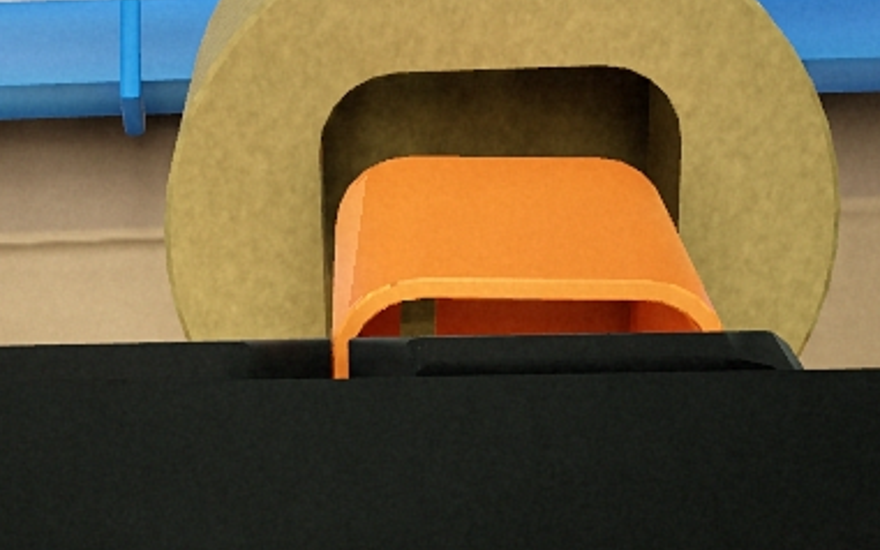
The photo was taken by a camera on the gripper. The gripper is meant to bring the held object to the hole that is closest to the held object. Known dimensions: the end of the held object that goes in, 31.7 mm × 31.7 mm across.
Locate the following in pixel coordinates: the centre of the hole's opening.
[499, 240]
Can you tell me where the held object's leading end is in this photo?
[495, 304]
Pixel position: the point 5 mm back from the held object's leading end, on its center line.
[499, 323]
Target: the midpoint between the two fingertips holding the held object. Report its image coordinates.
[342, 411]
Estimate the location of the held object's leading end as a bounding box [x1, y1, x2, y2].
[335, 151, 666, 449]
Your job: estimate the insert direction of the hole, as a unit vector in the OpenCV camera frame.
[0.04, -0.39, 0.92]
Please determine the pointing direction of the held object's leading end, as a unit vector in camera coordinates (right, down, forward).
[0.05, -0.38, 0.93]
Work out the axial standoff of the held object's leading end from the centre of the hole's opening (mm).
4
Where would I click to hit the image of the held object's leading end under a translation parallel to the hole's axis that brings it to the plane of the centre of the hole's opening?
[492, 288]
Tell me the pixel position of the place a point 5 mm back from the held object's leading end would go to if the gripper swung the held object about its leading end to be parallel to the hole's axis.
[499, 324]
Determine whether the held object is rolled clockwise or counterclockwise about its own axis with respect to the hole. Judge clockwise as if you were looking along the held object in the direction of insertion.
Clockwise
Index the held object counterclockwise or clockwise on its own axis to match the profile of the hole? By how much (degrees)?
2.2° counterclockwise
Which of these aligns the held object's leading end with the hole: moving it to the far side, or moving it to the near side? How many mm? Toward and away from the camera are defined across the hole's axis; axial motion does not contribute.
5 mm to the near side
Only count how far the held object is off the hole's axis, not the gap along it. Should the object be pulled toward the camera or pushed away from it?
pulled
